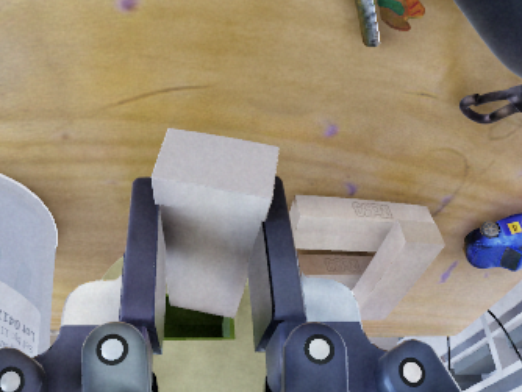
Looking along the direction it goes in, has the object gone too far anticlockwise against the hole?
No
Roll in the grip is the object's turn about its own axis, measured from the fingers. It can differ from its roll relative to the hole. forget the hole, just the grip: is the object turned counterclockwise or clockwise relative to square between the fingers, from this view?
clockwise
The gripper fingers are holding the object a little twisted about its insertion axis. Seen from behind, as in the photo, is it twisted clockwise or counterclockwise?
Clockwise
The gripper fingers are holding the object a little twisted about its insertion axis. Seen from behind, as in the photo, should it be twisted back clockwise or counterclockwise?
Counterclockwise
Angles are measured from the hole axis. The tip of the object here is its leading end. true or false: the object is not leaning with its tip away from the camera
false
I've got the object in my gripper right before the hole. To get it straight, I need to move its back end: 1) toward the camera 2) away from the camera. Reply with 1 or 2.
2
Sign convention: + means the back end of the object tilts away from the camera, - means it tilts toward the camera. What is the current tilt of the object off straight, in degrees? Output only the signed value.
-11
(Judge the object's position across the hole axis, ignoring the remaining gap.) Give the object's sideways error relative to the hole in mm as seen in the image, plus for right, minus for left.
+4 mm
